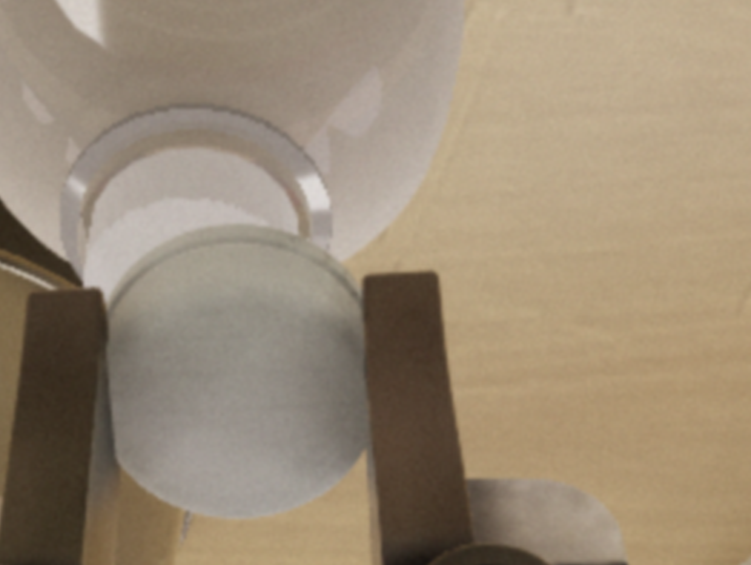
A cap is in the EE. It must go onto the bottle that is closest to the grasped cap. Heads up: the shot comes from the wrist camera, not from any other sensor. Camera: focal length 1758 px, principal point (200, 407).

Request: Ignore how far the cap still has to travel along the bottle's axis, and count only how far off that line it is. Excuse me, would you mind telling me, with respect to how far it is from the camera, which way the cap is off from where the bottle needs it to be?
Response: Too far from the camera

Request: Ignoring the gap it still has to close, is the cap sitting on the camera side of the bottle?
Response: No

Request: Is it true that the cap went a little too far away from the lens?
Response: Yes

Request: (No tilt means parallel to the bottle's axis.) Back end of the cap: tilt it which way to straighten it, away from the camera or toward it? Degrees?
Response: Away from the camera, 9°

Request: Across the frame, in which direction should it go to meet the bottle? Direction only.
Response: left
